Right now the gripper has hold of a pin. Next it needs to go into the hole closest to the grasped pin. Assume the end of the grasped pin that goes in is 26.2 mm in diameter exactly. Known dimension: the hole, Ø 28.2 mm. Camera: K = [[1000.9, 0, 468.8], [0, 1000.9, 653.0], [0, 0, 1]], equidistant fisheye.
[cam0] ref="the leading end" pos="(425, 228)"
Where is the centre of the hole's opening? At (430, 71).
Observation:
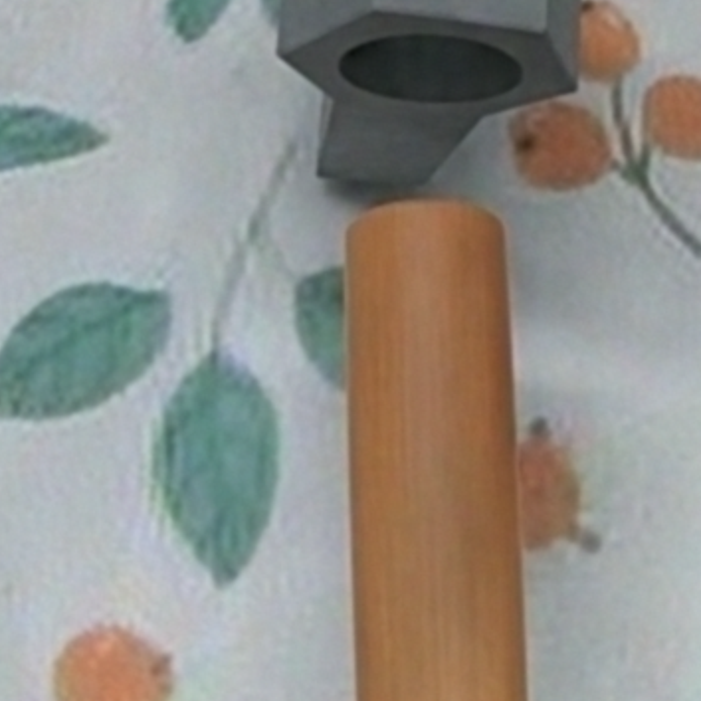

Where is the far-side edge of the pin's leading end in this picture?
(424, 255)
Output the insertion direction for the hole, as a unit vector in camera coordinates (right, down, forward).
[0.06, -0.98, -0.19]
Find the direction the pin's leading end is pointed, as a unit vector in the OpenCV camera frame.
[-0.04, -1.00, -0.05]
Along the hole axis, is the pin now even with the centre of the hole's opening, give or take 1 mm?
No
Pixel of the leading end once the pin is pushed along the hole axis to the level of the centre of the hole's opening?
(433, 98)
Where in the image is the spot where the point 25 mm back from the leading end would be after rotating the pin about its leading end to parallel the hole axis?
(415, 383)
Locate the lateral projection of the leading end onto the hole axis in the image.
(421, 209)
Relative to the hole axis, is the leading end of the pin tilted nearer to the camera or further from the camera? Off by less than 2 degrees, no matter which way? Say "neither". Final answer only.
Further
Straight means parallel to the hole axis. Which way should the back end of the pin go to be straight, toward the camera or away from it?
Away from the camera, by 8°.
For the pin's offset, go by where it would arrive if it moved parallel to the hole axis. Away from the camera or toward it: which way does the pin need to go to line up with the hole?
toward
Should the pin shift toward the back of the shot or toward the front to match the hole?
Toward the front
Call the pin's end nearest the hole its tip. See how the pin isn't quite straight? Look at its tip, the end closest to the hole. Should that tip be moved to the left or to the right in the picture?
Right
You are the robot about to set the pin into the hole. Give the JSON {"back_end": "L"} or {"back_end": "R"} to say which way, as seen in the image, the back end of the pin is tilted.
{"back_end": "R"}
